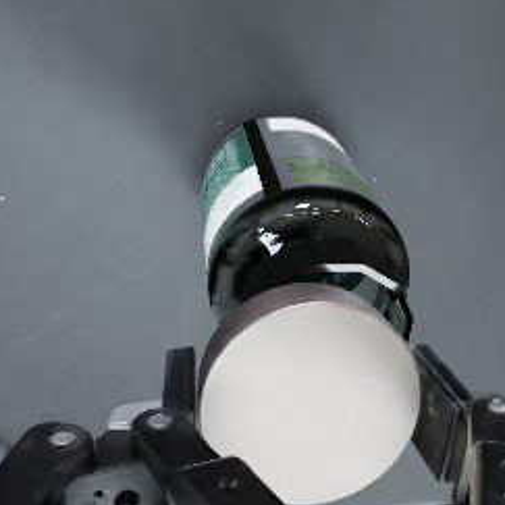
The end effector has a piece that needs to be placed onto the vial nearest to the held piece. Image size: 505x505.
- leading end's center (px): [301, 382]
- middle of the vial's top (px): [329, 340]
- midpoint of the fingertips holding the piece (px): [296, 372]
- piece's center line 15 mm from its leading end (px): [311, 407]
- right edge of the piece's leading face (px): [397, 349]
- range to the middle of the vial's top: 17.2 cm
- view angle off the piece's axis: 26°
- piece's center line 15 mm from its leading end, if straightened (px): [310, 421]
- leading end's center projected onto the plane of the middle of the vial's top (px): [295, 359]
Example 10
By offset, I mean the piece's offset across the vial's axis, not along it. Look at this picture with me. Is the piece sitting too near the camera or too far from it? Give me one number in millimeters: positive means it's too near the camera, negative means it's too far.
-3.2 mm
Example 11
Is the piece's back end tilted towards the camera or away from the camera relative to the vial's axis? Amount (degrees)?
towards, 16°
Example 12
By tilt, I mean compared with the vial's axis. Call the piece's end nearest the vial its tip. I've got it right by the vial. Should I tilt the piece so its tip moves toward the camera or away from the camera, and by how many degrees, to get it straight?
Tip toward the camera, 16°
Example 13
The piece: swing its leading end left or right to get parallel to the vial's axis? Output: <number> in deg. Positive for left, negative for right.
-5
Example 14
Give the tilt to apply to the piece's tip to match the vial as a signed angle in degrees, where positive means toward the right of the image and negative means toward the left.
+5°
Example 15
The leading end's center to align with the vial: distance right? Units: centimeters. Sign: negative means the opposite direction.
+1.02
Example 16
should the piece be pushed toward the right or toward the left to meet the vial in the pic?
toward the right
